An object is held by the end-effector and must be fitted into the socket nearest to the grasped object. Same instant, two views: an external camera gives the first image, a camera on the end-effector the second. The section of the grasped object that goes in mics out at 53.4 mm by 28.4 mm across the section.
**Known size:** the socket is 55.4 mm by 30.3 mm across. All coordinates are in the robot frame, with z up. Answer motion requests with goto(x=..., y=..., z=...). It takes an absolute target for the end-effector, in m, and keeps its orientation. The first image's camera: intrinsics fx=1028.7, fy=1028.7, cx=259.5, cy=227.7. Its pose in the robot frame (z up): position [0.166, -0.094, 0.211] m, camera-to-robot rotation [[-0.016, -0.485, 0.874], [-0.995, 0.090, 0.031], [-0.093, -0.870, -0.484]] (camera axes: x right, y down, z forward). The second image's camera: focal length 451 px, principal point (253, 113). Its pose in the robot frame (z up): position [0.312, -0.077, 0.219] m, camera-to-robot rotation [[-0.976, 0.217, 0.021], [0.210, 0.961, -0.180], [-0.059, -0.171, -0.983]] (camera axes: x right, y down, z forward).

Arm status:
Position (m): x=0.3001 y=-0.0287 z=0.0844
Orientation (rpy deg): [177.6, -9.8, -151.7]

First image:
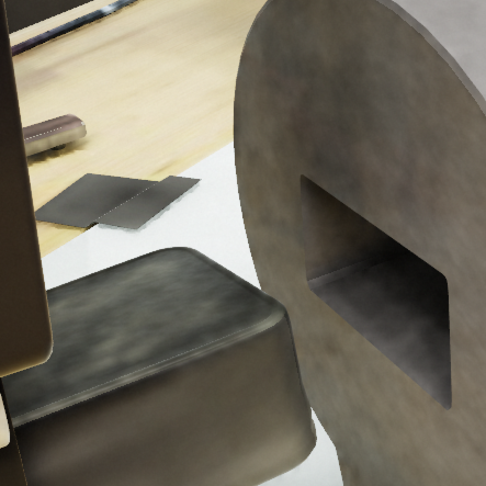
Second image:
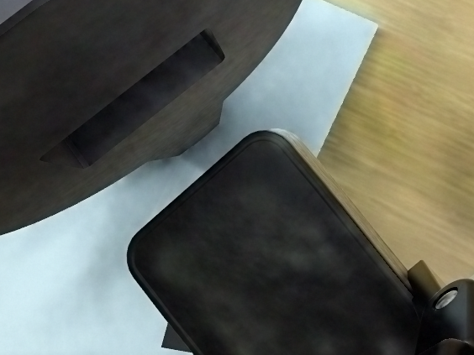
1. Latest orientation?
[177.6, -9.8, -151.7]

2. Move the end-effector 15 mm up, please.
goto(x=0.3001, y=-0.0287, z=0.0994)
